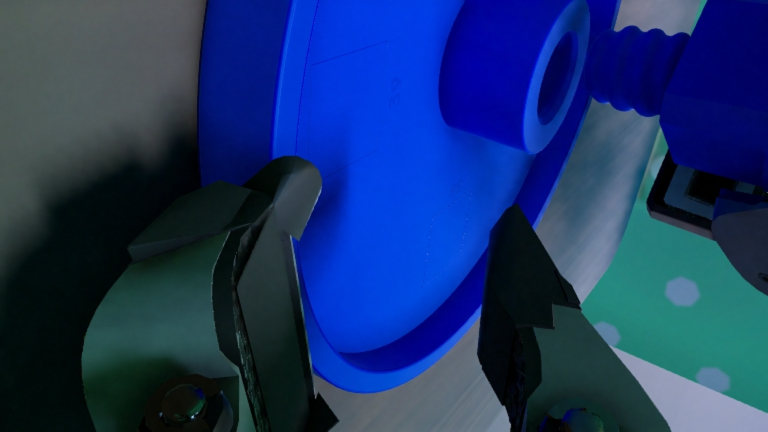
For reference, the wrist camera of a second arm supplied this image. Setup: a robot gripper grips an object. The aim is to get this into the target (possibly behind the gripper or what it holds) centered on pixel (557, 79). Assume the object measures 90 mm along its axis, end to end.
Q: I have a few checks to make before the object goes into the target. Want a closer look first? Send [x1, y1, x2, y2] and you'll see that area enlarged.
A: [388, 0, 768, 380]
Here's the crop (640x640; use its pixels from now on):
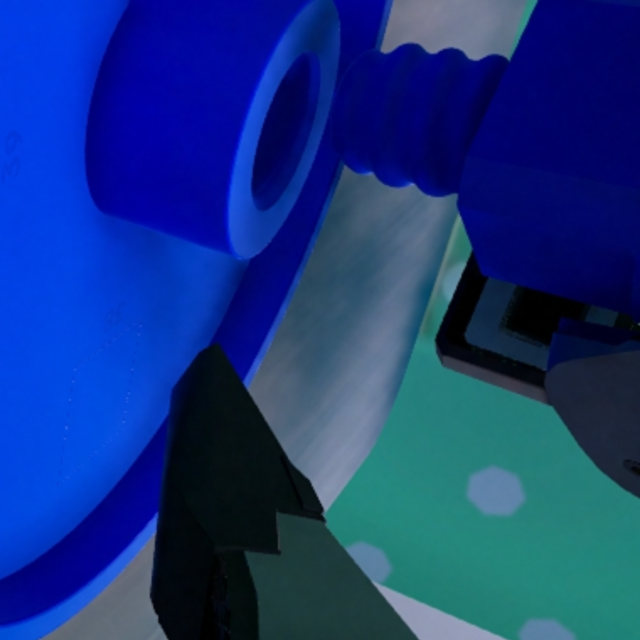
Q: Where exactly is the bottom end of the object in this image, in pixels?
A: (351, 104)
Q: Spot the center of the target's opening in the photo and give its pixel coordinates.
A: (285, 133)
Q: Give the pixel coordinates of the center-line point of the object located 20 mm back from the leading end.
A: (475, 128)
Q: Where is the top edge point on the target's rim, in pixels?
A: (311, 52)
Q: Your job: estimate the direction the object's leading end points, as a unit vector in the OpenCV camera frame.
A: [-0.75, -0.31, 0.58]
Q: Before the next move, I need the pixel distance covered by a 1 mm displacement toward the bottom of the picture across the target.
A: 6.4
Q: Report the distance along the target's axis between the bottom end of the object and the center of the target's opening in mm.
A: 7.7 mm
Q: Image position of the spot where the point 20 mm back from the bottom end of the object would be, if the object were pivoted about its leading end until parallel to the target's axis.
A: (478, 135)
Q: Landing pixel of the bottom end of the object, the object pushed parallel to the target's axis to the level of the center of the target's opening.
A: (306, 92)
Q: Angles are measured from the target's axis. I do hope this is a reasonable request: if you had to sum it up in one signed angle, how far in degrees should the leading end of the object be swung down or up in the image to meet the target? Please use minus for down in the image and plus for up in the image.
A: +3°
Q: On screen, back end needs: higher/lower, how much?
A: Lower, 3°
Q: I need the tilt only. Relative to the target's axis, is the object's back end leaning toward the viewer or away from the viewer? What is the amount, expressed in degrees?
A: 9° toward
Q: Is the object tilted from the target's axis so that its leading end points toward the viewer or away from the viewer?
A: away
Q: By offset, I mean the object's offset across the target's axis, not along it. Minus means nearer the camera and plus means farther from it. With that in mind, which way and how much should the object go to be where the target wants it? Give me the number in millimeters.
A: -4.0 mm
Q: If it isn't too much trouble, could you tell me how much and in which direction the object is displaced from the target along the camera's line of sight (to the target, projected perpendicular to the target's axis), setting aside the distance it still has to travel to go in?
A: 4.0 mm away from the camera
